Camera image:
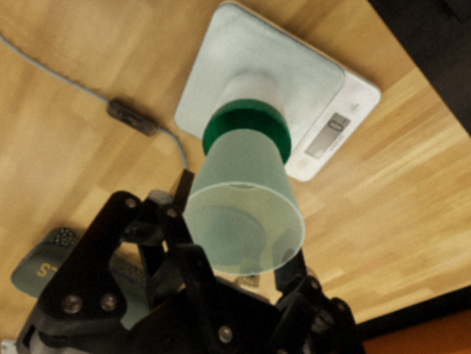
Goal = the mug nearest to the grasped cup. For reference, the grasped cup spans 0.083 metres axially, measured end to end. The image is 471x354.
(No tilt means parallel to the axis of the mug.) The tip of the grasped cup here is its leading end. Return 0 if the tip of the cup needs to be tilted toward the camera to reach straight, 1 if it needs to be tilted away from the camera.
0
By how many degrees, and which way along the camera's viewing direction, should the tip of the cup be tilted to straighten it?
3.2° toward the camera
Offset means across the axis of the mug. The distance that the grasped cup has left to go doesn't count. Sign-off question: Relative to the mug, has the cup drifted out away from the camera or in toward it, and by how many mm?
Out away from the camera, 7 mm
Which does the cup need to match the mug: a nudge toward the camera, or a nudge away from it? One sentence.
It needs a nudge toward the camera.
